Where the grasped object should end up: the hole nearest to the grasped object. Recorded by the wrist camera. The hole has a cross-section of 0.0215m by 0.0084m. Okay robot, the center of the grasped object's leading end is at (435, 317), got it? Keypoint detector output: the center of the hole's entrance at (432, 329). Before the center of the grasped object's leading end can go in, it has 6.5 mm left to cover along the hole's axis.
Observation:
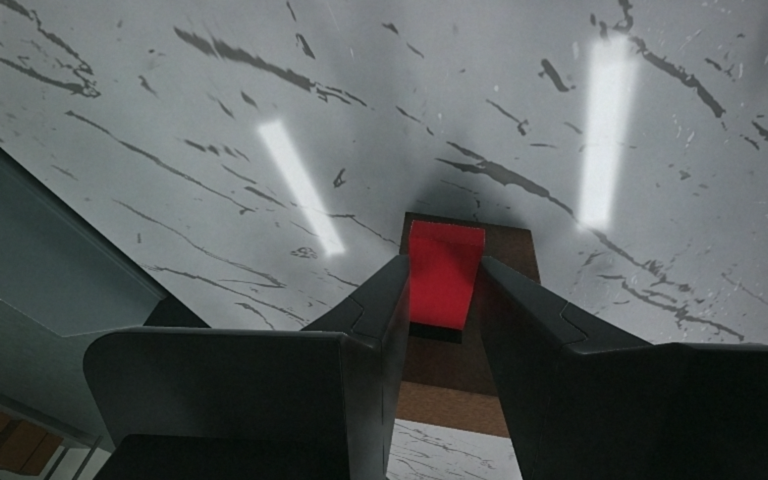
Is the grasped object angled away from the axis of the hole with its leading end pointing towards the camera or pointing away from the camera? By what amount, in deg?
4° away

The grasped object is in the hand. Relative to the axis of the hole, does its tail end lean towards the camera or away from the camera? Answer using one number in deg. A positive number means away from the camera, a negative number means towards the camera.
-4

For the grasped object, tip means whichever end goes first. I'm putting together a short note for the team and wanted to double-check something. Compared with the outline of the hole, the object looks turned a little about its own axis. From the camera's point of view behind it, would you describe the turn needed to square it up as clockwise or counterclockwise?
Counterclockwise

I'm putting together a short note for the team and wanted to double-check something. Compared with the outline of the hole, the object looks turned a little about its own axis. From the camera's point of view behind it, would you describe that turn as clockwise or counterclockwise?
Clockwise

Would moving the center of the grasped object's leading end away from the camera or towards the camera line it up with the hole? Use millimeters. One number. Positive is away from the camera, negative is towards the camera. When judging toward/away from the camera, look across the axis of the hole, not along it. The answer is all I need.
-0.6

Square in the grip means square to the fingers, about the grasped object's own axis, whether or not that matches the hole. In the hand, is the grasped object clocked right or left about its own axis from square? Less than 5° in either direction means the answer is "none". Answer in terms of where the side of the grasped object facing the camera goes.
left

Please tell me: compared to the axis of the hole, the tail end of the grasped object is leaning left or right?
left

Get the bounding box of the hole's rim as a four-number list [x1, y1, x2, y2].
[401, 314, 461, 344]

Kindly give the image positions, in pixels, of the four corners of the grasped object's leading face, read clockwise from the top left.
(409, 305), (464, 314), (463, 330), (406, 321)

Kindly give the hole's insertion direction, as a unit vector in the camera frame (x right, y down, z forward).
[-0.07, 0.70, 0.71]

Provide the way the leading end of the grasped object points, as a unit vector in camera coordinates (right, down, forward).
[0.03, 0.67, 0.74]

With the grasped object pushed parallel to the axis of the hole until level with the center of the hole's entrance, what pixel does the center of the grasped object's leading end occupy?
(432, 327)
